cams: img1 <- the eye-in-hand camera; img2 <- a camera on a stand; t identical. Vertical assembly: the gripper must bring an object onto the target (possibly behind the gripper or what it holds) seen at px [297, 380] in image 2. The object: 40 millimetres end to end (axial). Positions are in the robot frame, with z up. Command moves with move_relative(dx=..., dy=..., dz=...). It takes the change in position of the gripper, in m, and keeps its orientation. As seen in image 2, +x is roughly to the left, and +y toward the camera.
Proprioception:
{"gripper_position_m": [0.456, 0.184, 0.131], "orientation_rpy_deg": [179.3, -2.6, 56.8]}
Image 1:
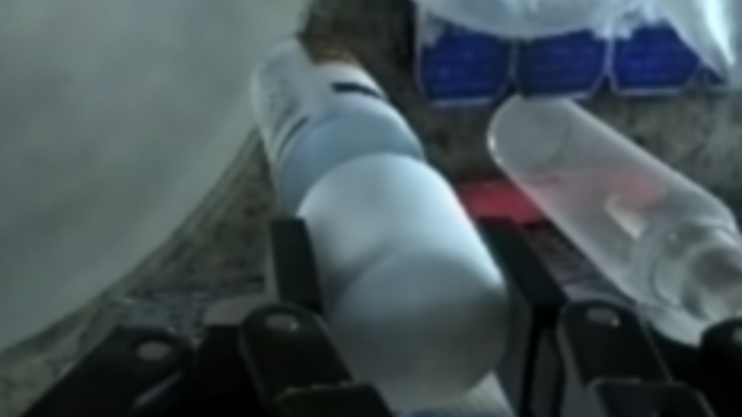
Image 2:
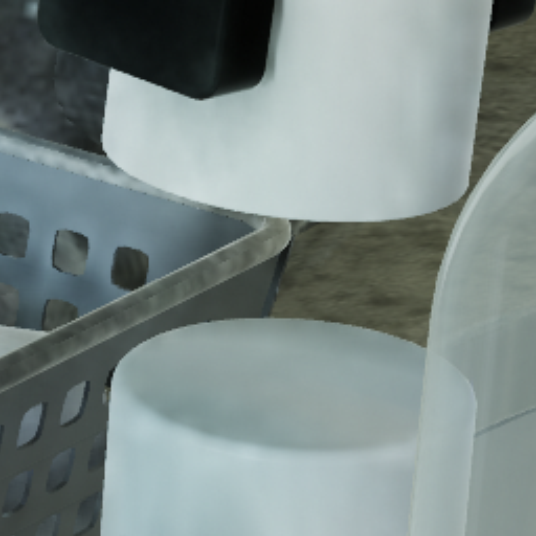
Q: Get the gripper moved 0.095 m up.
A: move_relative(dx=0.000, dy=0.000, dz=0.095)

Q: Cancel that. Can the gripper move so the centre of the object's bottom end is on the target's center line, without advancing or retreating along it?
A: move_relative(dx=-0.003, dy=0.000, dz=0.000)
